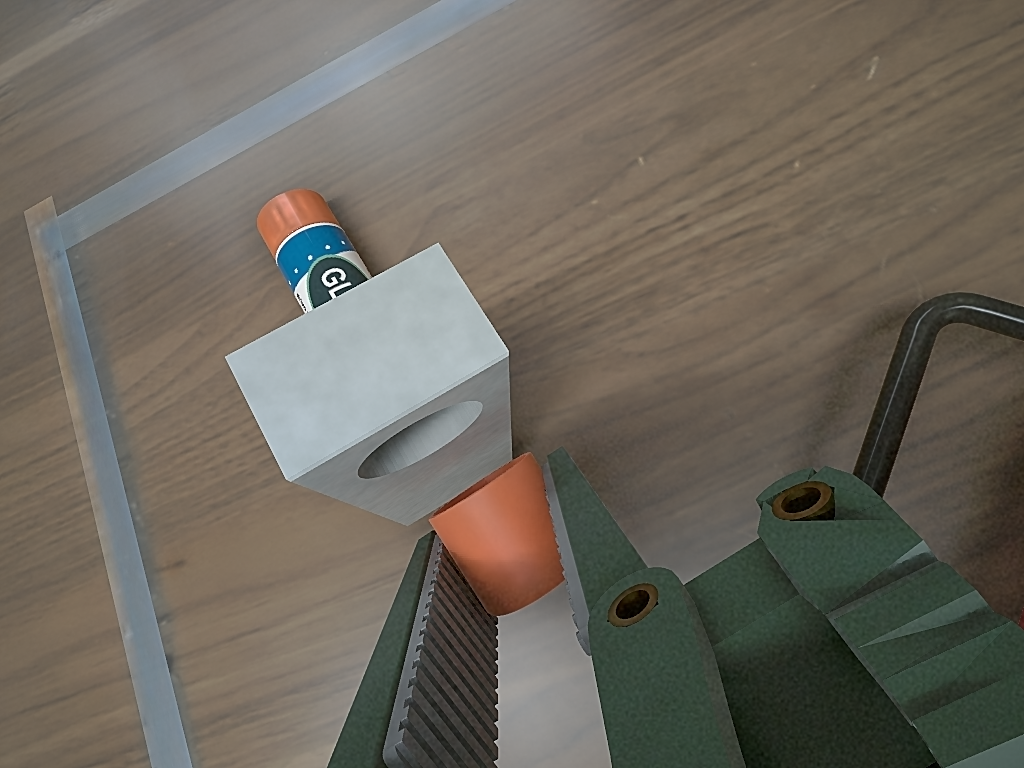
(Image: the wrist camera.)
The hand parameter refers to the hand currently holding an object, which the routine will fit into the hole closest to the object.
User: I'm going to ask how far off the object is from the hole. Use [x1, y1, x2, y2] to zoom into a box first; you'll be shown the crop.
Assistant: [260, 320, 580, 640]
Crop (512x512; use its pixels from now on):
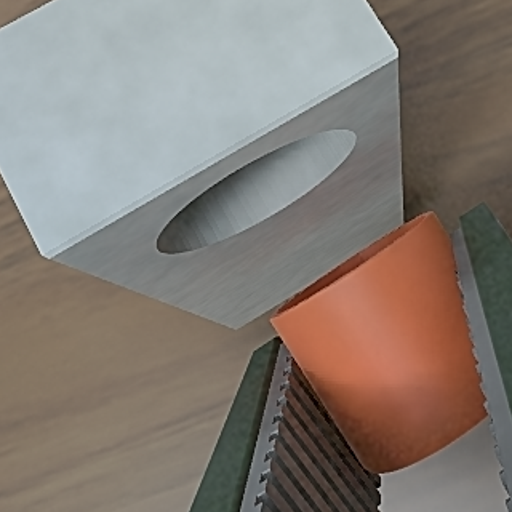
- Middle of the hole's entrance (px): (259, 193)
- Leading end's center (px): (351, 263)
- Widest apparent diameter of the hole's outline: 227 px
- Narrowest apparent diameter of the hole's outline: 57 px
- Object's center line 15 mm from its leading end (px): (408, 353)
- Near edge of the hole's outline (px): (241, 167)
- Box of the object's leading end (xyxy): [268, 210, 432, 318]
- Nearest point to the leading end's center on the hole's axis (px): (302, 268)
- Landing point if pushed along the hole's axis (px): (312, 198)
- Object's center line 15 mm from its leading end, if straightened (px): (406, 356)

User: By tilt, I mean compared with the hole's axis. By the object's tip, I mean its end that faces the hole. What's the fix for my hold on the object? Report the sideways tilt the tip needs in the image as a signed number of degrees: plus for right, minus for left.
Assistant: 2.1°

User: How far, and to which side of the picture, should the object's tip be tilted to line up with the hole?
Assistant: 2.1° to the right

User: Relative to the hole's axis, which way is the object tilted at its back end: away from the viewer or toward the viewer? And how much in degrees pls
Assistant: Away, 11.6°

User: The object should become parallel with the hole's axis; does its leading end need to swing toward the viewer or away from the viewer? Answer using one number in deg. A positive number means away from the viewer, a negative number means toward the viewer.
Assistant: 11.6

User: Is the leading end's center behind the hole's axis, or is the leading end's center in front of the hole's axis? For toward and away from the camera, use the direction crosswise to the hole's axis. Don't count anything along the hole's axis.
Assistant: Behind

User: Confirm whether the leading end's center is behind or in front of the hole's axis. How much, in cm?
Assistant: Behind, 1.81 cm
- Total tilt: 11.8°
